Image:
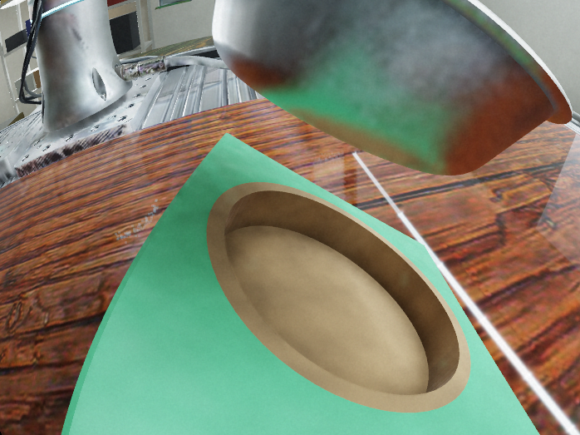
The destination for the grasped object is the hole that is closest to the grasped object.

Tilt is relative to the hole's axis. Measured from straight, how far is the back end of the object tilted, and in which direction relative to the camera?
7.5°, toward the camera

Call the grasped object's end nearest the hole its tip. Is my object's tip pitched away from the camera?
Yes.

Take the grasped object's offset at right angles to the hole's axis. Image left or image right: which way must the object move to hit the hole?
Image right

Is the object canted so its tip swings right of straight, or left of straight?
Right

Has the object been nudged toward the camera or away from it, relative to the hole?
Toward it
